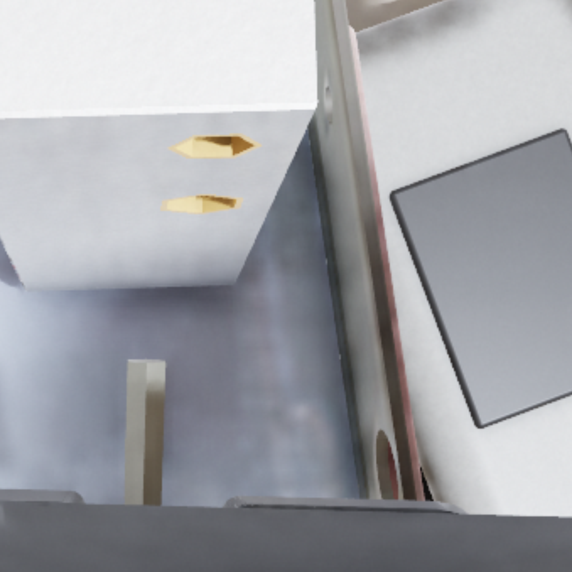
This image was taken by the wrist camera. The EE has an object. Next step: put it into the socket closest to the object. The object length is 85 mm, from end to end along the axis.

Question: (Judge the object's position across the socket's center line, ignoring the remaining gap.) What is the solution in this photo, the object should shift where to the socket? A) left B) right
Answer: B

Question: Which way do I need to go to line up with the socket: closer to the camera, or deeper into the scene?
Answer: Closer to the camera.

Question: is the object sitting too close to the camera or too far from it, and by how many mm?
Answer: too far from the camera, 1.4 mm

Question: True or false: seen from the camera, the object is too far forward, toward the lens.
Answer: False

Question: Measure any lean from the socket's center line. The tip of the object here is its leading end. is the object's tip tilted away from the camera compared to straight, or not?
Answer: no

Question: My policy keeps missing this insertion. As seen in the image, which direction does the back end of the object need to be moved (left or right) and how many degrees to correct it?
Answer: Right, 4.5 degrees

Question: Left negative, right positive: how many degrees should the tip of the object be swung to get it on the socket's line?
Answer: -4.5°

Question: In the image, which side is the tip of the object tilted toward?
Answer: Right
